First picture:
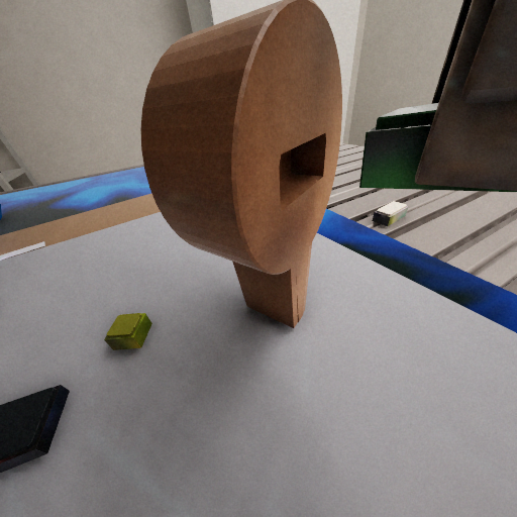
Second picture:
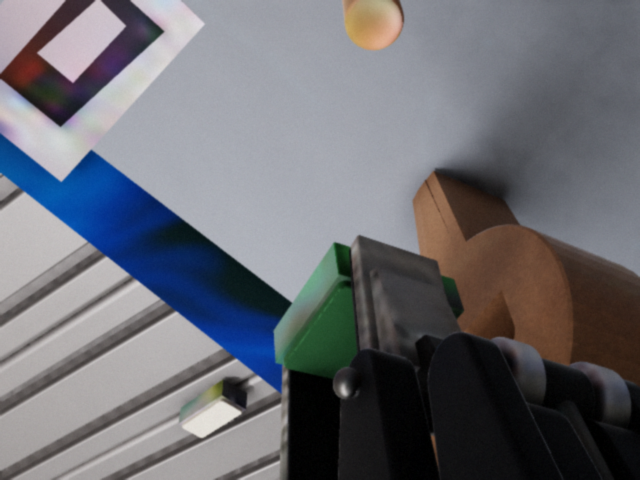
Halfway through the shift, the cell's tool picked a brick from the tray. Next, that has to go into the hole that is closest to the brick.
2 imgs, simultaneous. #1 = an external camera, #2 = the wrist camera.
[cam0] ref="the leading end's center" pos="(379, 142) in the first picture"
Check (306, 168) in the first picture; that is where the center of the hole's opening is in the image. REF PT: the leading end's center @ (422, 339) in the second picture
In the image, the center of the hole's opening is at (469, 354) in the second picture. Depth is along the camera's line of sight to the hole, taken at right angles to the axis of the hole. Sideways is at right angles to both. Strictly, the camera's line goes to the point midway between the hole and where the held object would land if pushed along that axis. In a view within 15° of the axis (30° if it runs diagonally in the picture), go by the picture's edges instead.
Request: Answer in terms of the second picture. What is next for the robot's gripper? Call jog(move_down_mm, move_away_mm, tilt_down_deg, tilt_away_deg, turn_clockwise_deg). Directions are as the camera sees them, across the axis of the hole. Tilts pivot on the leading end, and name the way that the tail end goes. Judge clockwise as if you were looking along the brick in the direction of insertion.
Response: jog(0.1, 12.2, -3, 4, -2)
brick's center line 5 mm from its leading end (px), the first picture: (404, 140)
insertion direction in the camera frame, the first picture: [-0.83, -0.27, 0.49]
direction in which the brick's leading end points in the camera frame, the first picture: [-0.81, -0.21, 0.54]
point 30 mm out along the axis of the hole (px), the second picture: (370, 323)
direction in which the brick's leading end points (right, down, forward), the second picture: [0.89, 0.28, 0.37]
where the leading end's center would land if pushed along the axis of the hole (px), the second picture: (495, 362)
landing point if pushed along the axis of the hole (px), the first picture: (295, 142)
